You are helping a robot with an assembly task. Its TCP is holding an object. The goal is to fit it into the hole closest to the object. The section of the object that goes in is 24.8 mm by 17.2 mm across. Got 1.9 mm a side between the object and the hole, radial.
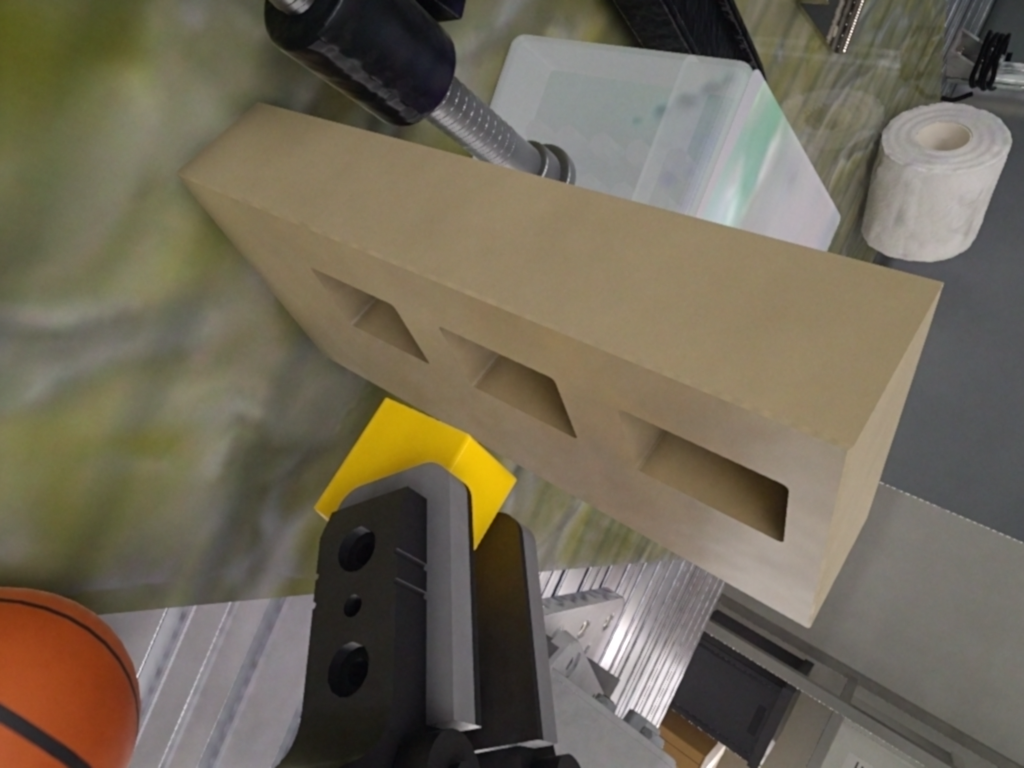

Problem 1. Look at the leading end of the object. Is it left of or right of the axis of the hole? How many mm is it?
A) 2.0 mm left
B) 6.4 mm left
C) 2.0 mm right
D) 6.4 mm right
A
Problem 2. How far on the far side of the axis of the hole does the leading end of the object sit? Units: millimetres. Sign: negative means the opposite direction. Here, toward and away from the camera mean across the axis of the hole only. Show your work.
Leading end at (450, 437), hole at (508, 382)
Gap along the axis ≈ 15.7 mm
Pushed straight in, it lands at (500, 375)
Its miss has a component of 1.1 px towards the camera
Scale that way ≈ 1.69 px/mm
Offset = 1.1 / 1.69 = 0.7 mm
So: -0.7
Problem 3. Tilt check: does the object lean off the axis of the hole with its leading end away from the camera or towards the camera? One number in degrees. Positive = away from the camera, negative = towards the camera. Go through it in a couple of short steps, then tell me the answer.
If it were straight, the object would be seen about 77° from end-on
It's seen about 82° from end-on
Its back end leans 82 - 77 = 5° away from the camera, so its leading end points towards the camera
So: -5
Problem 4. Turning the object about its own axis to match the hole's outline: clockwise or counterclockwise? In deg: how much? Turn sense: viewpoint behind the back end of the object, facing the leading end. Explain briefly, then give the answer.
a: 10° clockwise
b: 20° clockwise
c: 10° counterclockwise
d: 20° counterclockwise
Across its leading end, its midline runs from (409, 418) to (496, 459)
Matched to the hole, that would run from (403, 413) to (502, 464)
So it's rolled about 10° counterclockwise
So: a
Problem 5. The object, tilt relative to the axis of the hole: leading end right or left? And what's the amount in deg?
Left, 6°
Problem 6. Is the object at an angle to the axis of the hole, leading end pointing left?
Yes
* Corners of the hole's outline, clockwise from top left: (437, 325), (554, 378), (578, 439), (471, 385)
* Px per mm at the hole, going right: 5.1
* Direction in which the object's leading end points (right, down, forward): [0.52, -0.81, 0.26]
